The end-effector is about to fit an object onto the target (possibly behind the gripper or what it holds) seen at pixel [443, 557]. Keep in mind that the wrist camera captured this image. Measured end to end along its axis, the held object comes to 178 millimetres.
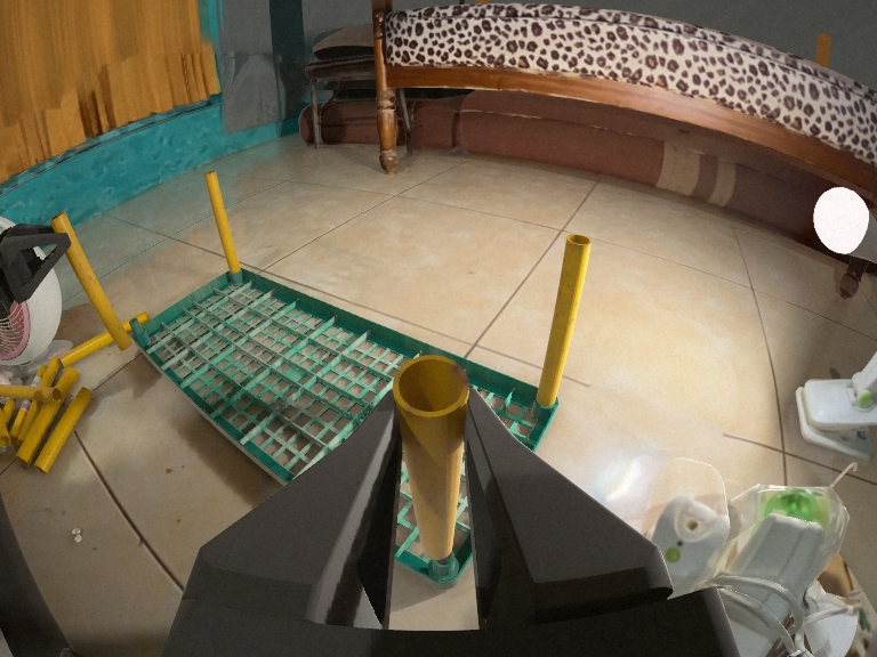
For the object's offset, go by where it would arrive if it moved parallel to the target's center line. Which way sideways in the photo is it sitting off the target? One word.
left
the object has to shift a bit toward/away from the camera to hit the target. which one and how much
away, 2.4 mm
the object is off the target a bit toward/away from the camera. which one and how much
toward, 2.4 mm
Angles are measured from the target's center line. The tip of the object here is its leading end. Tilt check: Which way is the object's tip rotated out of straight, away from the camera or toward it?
The tip is rotated 8° away from the camera.
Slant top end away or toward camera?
away
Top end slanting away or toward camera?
toward
